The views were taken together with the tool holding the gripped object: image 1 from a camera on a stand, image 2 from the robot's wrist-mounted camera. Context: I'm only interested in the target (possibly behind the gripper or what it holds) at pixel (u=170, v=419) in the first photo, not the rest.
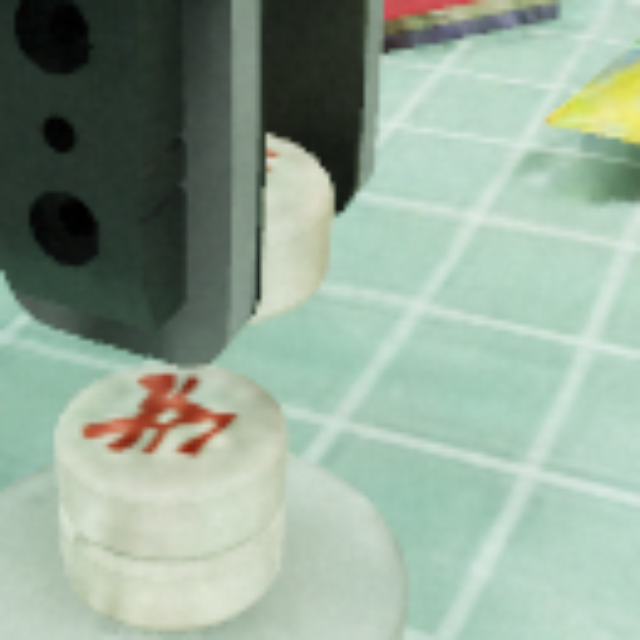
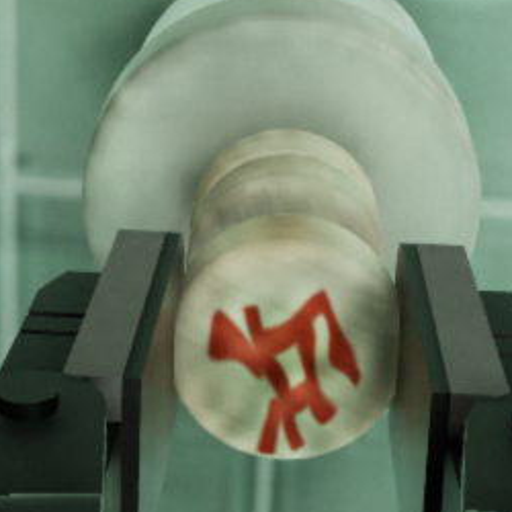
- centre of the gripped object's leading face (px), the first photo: (200, 267)
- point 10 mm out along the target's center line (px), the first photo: (166, 338)
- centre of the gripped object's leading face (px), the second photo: (287, 315)
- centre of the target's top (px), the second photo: (285, 273)
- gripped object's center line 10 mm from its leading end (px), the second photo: (285, 357)
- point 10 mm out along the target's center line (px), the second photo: (284, 312)
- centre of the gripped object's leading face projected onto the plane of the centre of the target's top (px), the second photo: (289, 241)
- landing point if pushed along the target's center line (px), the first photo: (206, 431)

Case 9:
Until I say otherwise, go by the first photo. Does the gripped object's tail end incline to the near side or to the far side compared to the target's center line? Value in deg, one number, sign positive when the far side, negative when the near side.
-1

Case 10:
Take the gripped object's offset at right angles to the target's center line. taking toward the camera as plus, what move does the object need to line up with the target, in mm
-2.4 mm

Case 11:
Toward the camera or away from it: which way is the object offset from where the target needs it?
Toward
